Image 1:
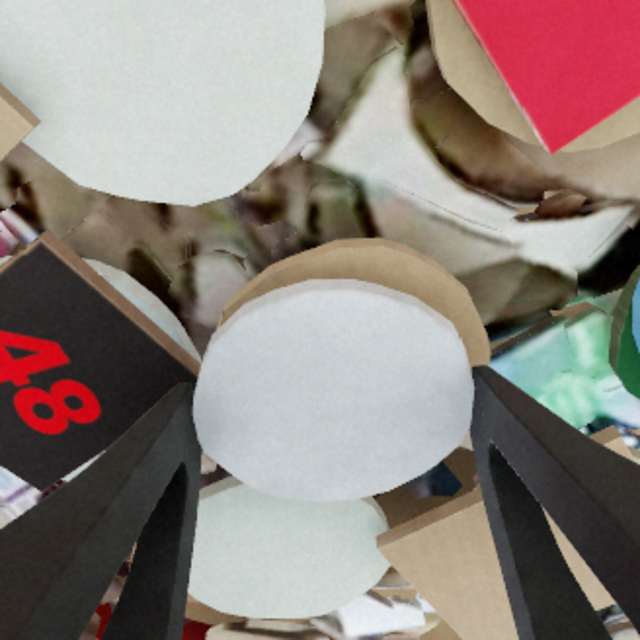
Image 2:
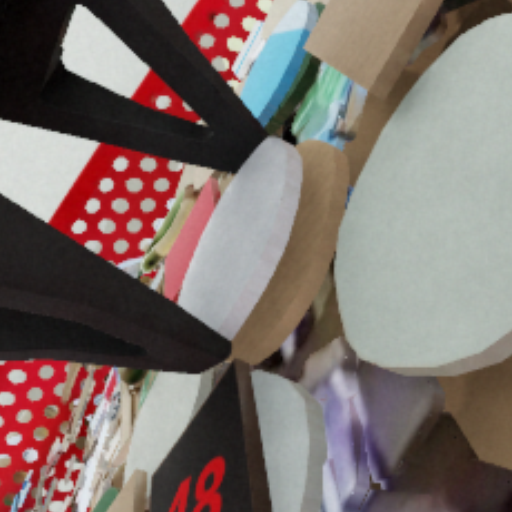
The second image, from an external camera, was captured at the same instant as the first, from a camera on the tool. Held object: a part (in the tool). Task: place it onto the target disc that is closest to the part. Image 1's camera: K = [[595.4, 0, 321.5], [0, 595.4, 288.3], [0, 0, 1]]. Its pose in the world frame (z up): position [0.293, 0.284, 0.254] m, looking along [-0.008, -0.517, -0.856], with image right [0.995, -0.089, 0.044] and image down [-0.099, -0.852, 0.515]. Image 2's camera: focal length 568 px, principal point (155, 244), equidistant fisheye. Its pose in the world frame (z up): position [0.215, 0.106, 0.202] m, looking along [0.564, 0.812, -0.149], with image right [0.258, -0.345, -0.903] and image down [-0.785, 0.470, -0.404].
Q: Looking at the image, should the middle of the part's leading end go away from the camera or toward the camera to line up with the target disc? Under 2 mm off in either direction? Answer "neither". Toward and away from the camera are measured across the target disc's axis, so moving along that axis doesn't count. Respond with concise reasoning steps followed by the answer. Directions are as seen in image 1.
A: Image 1: leading end at (334, 398), target disc at (348, 374)
Image 2: leading end at (240, 247), target disc at (265, 248)
Let g be the gap along the axis, d the offset away from image 1's camera, and s the offset to the right in image 1
s ≈ -3.3 mm
In image 1 it looks 4.3 mm out along the axis: 0.64 g + 0.77 d + 0.02 s = 4.3
In image 2 it looks 5.1 mm out along the axis: 0.95 g - 0.25 d + 0.21 s = 5.1
Solving: g = 6.2 mm, d = 0.5 mm
=> neither

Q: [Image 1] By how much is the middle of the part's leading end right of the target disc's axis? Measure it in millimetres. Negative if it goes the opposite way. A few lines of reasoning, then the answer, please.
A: Leading end at (334, 398), target disc at (348, 374)
Gap along the axis ≈ 6.3 mm
Pushed straight on, it lands at (332, 378)
Its miss has a component of 16.2 px left
Scale that way ≈ 4.87 px/mm
Offset = 16.2 / 4.87 = 3.3 mm
=> -3.3
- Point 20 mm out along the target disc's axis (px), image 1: (357, 446)
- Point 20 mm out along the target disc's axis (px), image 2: (189, 213)
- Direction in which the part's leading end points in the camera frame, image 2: [0.90, 0.41, 0.15]
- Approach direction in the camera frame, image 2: [0.90, 0.40, 0.15]
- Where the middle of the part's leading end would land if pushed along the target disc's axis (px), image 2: (264, 258)

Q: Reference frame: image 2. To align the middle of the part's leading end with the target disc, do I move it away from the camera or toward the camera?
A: Away

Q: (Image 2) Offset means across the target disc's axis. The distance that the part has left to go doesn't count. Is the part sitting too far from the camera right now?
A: No
